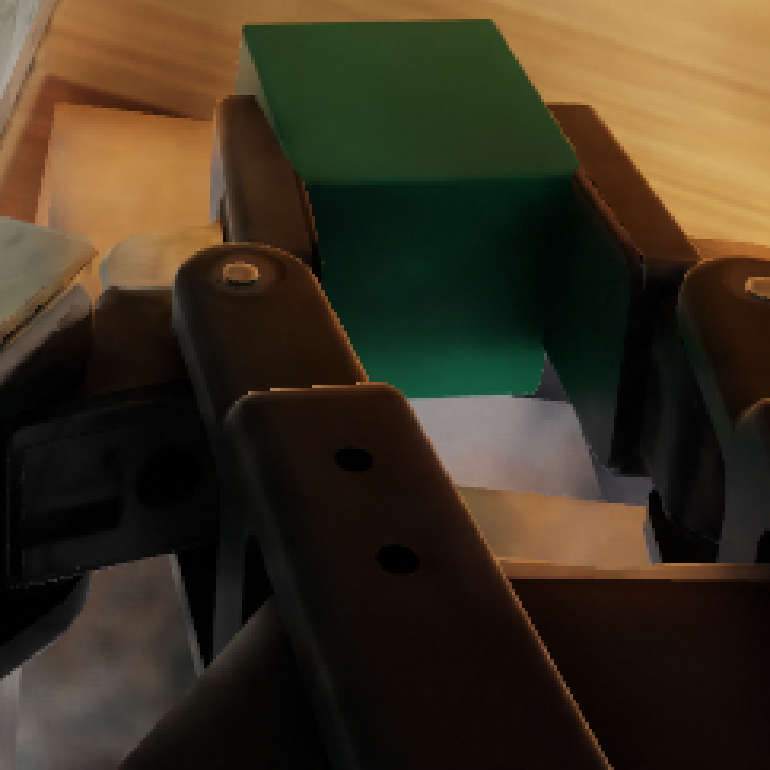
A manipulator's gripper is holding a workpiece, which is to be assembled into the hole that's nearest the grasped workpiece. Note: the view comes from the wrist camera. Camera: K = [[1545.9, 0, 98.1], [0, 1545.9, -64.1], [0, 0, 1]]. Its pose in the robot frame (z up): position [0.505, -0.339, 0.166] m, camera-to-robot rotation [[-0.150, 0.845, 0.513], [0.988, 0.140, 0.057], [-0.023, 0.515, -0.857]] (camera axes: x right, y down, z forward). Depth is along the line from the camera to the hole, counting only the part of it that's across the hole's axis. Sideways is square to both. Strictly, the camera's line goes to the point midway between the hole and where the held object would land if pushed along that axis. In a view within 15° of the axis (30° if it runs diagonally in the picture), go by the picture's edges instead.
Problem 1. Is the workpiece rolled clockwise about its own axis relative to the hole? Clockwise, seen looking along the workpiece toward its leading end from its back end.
No
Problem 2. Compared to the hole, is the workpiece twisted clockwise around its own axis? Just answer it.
No
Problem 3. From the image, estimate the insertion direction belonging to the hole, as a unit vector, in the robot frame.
[1.00, 0.00, 0.00]
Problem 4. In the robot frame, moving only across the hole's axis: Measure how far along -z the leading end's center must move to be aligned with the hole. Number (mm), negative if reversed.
-5
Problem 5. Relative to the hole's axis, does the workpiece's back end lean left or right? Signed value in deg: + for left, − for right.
7
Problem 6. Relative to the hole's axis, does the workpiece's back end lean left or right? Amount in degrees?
Left, 7°
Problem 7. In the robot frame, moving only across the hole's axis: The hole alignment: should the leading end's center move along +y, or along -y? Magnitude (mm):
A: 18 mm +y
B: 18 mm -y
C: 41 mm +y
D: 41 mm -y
A
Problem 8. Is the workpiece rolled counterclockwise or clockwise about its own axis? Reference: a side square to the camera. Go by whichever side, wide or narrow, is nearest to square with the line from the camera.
Counterclockwise
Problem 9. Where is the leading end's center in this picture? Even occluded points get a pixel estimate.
(369, 306)
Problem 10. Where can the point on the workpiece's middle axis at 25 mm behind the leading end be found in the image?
(399, 125)
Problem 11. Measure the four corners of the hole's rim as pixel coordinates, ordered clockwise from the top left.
(373, 273), (617, 303), (696, 512), (413, 480)
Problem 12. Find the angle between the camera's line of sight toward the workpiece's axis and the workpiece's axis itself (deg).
49°
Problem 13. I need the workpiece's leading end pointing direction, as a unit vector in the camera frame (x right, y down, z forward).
[-0.04, 0.88, 0.48]
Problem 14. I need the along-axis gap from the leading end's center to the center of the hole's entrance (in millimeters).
4 mm
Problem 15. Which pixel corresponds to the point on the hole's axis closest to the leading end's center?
(535, 356)
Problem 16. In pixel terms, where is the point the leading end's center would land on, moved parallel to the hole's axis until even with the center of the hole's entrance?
(359, 334)
